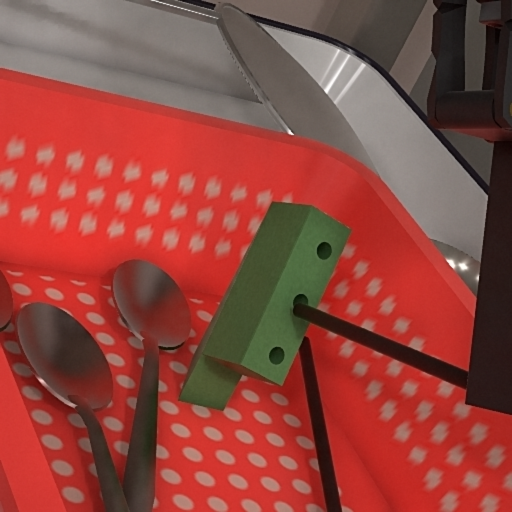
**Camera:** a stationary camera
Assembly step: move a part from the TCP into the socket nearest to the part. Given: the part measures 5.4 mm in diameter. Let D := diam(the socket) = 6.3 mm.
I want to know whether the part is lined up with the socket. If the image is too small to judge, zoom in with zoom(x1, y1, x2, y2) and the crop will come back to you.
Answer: zoom(250, 260, 350, 360)
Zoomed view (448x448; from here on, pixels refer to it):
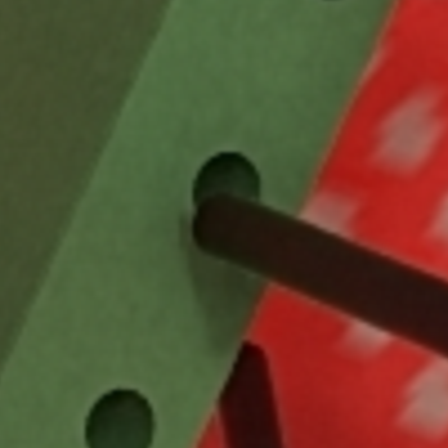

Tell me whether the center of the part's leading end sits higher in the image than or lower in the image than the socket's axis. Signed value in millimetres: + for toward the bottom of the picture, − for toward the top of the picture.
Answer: 2.5

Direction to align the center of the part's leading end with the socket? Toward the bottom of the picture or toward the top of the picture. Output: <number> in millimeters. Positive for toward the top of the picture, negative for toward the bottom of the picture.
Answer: 2.5

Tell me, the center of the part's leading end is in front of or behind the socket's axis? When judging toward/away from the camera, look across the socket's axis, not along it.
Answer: In front

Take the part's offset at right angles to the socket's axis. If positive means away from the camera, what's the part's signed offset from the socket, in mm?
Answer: -1.9 mm
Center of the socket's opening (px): (227, 192)
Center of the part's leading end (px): (219, 223)
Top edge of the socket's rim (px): (235, 152)
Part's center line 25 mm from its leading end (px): (394, 297)
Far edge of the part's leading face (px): (248, 229)
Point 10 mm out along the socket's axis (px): (296, 206)
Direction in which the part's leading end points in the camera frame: [-0.49, -0.19, 0.85]
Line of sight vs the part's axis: 34°
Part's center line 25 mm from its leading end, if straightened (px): (399, 261)
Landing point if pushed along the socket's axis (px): (200, 219)
